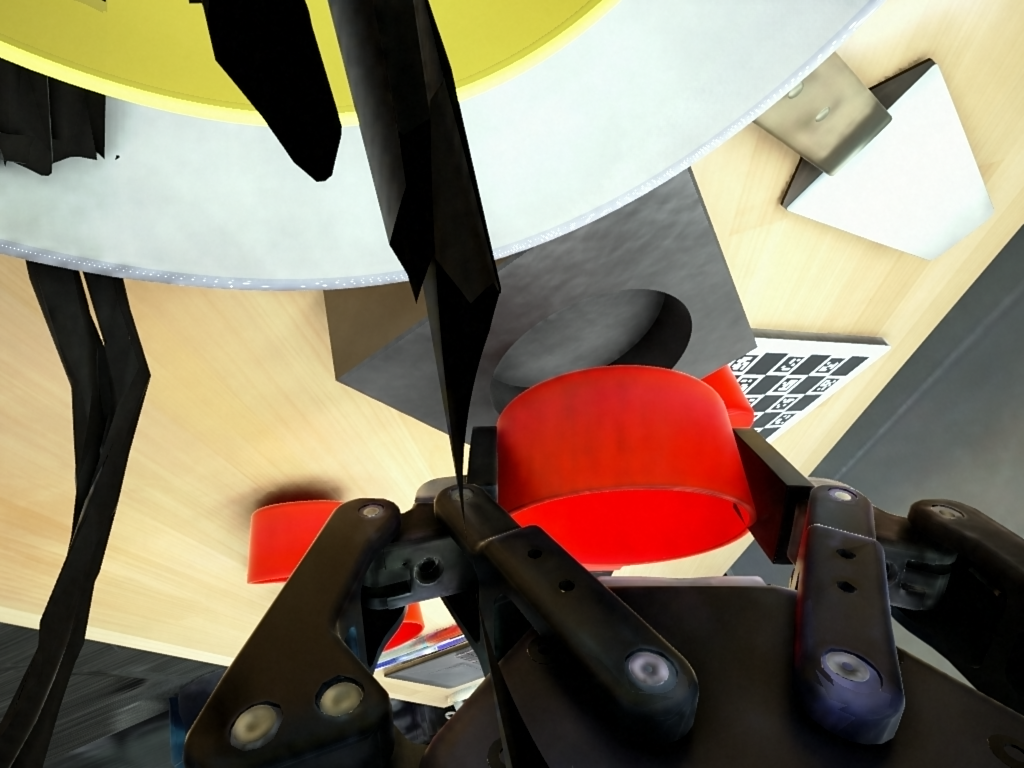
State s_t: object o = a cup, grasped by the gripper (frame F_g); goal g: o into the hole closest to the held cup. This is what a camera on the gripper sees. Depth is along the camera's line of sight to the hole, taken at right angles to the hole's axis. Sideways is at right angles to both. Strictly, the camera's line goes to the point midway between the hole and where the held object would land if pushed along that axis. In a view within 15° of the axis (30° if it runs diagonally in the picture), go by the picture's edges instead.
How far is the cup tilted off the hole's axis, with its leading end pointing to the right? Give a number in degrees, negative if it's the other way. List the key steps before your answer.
Leading end at (607, 423)
30 mm back along its center line: (617, 515)
If it were straight, that would be at (647, 509)
The difference has a component of 29.6 px to the left
At about 3.51 px/mm, that's 29.6 / 3.51 = 8.4 mm
Its rear end leans asin(8.4 / 30) = 16° that way, so its leading end points to the right
Answer: 16
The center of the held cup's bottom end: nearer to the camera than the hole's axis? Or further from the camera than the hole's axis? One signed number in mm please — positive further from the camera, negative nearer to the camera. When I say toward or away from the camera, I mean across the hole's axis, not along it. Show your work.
Leading end at (607, 423), hole at (592, 368)
Gap along the axis ≈ 28.2 mm
Pushed straight in, it lands at (575, 355)
Its miss has a component of 18.1 px nearer to the camera
Scale that way ≈ 1.53 px/mm
Offset = 18.1 / 1.53 = 11.8 mm
Answer: -11.8
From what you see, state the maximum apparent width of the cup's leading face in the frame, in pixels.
224 px
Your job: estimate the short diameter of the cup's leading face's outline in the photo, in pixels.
103 px
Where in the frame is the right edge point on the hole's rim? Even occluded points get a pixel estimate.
(691, 321)
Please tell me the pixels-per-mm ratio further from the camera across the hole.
1.5
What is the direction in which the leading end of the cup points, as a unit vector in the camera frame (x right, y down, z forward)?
[-0.01, -0.85, 0.53]
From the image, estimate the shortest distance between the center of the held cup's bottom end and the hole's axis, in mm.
12.3 mm
